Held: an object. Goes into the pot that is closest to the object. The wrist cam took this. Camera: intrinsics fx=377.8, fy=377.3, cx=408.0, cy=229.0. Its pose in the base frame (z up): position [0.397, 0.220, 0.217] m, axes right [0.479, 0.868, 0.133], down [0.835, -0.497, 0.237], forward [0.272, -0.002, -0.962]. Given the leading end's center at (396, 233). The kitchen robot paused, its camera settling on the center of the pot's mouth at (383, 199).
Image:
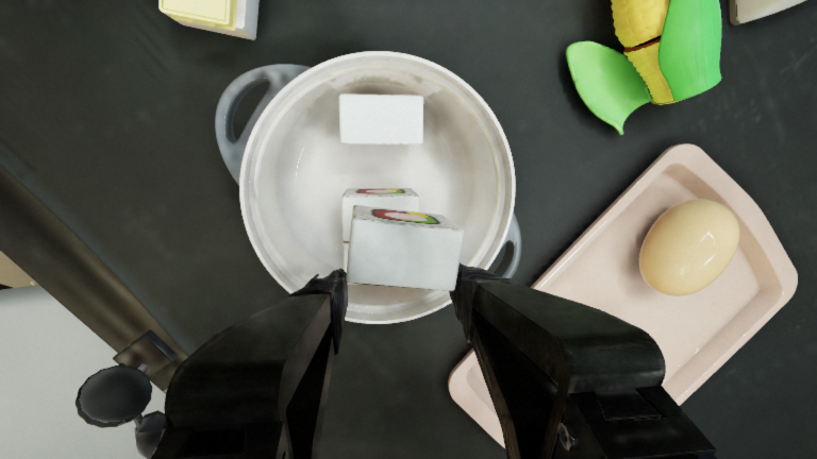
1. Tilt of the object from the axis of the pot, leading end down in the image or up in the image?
Down
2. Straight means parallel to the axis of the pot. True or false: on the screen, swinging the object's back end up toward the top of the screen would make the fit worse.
True
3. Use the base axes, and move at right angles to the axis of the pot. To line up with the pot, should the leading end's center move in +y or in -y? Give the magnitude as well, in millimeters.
2.7 mm +y
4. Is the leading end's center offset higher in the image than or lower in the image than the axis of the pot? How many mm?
13.8 mm lower
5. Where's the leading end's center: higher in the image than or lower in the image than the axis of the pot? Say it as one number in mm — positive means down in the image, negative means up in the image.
13.8
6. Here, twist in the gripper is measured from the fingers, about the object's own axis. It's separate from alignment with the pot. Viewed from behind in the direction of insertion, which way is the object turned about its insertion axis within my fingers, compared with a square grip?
Clockwise
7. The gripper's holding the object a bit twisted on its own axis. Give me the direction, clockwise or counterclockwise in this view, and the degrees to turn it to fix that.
Counterclockwise, 8°
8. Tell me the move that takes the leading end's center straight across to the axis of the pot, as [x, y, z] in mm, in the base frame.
[-14.3, 2.7, 0.0]
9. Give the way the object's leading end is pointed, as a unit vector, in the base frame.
[0.04, -0.01, -1.00]
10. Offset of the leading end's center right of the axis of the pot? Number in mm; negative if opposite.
4.6
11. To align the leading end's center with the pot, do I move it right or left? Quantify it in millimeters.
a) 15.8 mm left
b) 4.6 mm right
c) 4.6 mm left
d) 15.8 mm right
c
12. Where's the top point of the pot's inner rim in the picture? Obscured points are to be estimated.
(381, 54)
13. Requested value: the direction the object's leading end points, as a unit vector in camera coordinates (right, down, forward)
[-0.12, -0.20, 0.97]
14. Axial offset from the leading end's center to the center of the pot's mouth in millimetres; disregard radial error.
Hard to tell from nearly end-on: roughly 0 to 12 mm. A side view would settle it.
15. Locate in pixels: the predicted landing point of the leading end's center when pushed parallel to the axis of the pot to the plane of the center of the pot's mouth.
(394, 230)
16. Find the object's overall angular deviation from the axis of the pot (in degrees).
3
